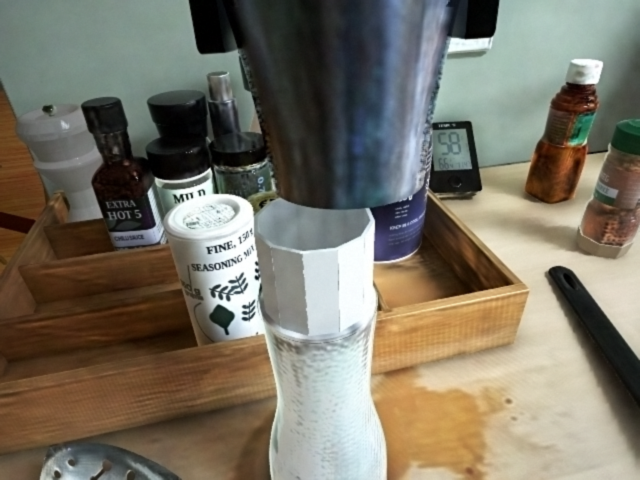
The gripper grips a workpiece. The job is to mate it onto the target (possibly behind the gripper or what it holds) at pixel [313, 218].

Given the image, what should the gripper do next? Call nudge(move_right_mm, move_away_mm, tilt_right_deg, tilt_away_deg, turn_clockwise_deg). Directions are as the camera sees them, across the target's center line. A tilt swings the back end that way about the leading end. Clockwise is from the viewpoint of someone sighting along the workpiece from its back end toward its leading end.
nudge(-11.7, 2.3, 1, -6, 0)
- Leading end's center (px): (347, 180)
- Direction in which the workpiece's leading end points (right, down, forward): [0.06, 0.89, 0.46]
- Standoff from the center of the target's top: 14.9 mm
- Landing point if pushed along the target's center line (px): (347, 220)
